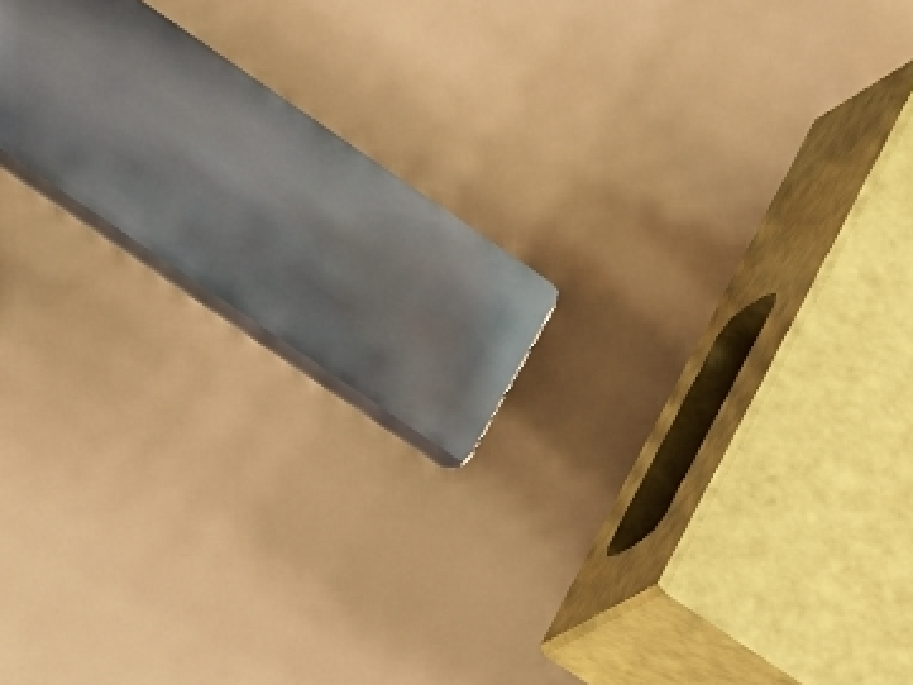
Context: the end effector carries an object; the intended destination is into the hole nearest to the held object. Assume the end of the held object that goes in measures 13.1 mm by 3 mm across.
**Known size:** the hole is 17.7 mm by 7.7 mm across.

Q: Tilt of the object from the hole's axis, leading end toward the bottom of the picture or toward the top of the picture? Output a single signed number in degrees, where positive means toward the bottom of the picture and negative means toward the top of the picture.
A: 0
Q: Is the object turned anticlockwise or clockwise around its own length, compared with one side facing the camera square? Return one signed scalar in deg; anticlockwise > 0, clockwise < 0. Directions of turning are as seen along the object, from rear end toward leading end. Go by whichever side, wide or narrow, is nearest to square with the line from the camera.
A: 23
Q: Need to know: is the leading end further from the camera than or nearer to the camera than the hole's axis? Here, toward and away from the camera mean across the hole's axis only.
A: further
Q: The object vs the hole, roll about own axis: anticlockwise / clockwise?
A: clockwise
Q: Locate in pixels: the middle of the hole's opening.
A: [691, 424]
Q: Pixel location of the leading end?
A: [509, 383]
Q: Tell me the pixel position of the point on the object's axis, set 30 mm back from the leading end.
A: [82, 92]
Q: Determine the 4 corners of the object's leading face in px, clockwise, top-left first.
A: [549, 298], [570, 287], [469, 470], [449, 480]
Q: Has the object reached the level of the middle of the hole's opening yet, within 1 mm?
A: no
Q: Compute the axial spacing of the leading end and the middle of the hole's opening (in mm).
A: 8.0 mm
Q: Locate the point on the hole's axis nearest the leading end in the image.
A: [578, 347]
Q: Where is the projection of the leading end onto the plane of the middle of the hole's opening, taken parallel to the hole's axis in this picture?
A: [621, 458]
